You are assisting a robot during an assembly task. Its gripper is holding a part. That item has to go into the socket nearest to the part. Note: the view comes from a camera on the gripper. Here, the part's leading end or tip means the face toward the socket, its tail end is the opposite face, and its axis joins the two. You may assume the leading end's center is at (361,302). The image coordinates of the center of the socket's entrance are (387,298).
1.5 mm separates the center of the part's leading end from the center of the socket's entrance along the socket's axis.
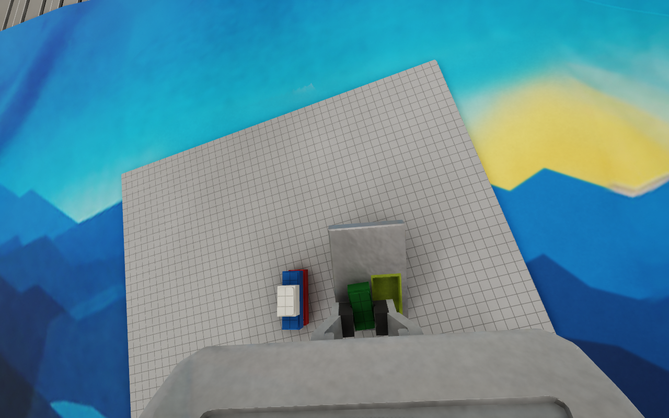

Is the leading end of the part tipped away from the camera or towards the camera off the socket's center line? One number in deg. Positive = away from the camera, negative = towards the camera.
0

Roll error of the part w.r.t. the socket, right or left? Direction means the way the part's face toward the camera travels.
left

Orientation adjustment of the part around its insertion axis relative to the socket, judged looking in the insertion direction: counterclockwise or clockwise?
clockwise

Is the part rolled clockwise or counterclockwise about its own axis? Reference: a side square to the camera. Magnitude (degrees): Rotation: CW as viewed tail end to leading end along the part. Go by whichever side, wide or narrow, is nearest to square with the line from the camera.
4° counterclockwise

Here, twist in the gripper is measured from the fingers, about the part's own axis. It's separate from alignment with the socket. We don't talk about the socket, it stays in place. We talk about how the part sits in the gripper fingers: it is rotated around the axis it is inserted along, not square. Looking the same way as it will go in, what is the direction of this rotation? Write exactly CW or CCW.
CCW
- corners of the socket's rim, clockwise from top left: (372,277), (399,276), (401,318), (375,320)
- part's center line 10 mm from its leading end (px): (362,310)
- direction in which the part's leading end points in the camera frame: [0.04, -0.22, 0.97]
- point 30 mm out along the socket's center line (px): (394,325)
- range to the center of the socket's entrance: 21.1 cm
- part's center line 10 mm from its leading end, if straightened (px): (362,310)
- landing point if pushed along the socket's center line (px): (361,301)
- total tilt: 0°
